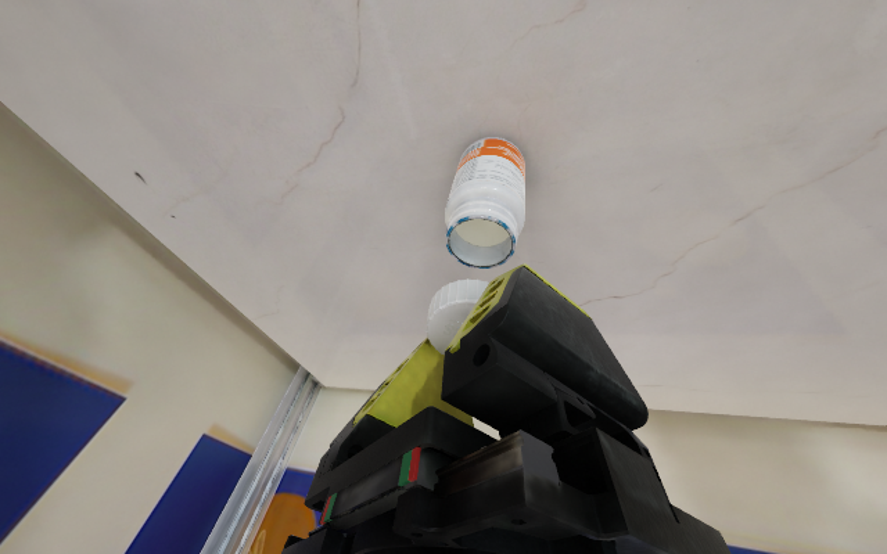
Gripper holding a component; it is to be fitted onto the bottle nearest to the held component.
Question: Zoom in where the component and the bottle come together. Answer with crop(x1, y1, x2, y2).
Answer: crop(370, 140, 600, 370)
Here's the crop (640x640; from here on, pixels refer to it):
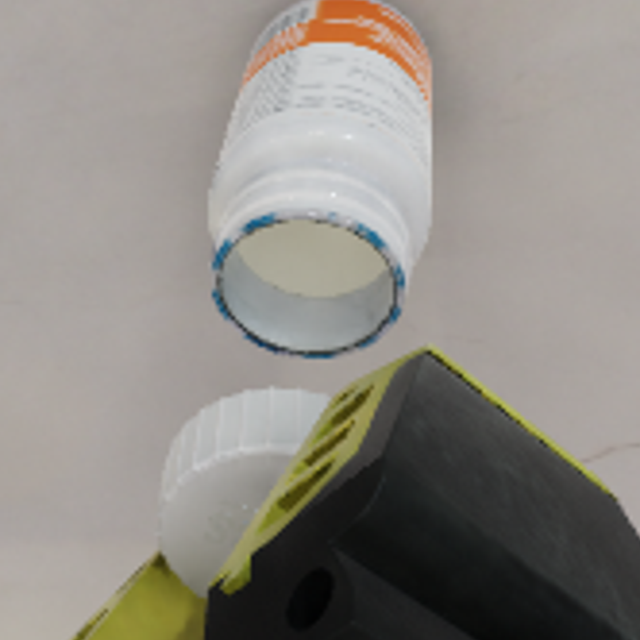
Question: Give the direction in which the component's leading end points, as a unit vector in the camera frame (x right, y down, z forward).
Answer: [0.10, -0.59, 0.80]
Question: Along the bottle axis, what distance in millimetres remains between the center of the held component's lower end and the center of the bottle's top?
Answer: 26.9 mm
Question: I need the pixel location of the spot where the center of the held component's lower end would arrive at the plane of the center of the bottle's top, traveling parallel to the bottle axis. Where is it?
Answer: [297, 372]
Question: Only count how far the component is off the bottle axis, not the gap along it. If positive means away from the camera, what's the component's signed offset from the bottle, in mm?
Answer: +21.3 mm
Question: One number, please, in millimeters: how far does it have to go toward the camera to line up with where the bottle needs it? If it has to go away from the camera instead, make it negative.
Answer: +21.3 mm
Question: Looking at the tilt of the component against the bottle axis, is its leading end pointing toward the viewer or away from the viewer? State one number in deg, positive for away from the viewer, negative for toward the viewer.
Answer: 11
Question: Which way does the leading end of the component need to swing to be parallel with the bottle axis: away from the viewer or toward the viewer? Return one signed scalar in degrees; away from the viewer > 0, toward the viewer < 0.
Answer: -11
